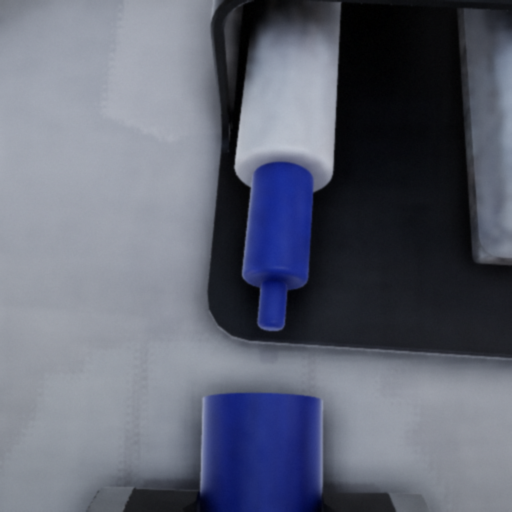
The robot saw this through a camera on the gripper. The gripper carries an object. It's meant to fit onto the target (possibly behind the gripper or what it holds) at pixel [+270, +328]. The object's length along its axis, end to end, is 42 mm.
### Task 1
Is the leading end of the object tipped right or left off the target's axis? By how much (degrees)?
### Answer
3° left

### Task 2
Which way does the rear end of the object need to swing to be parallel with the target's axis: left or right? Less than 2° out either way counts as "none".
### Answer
Left

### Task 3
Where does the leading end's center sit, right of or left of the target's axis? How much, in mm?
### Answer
0.5 mm left

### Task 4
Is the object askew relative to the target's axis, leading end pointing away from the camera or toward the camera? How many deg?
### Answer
1° away

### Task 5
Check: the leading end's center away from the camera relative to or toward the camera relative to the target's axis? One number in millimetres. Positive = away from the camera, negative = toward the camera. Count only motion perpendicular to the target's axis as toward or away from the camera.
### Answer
3.0
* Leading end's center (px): (262, 400)
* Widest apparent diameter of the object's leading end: 119 px
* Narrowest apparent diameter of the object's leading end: 13 px
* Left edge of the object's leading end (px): (203, 398)
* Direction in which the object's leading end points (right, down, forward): [0.02, -0.94, 0.35]
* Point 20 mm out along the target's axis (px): (262, 461)
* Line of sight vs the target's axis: 77°
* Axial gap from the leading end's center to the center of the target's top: 10.9 mm
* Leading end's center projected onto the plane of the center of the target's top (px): (267, 332)
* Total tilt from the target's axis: 3°
